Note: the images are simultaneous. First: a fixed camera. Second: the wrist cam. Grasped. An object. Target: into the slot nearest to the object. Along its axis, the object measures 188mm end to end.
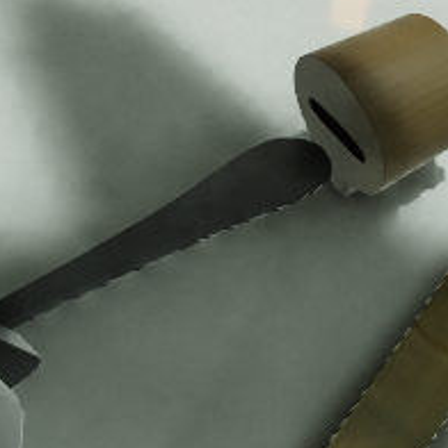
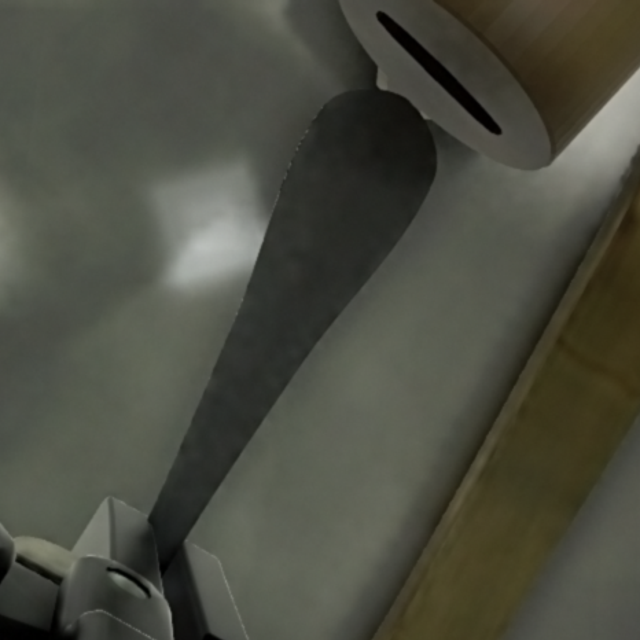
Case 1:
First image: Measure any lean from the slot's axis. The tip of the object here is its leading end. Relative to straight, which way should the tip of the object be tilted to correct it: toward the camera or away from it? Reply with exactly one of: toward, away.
toward
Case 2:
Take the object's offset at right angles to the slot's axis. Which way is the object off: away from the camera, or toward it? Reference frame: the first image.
away
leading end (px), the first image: (320, 148)
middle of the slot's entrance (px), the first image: (336, 128)
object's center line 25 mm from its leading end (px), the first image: (252, 185)
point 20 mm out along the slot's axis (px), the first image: (274, 160)
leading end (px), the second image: (402, 99)
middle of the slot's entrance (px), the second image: (439, 73)
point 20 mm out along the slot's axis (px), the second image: (353, 167)
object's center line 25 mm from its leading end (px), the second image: (333, 225)
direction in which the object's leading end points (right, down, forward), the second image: [0.48, -0.85, 0.24]
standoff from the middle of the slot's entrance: 5 mm
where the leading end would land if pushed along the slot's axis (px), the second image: (423, 76)
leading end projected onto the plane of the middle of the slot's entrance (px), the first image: (334, 141)
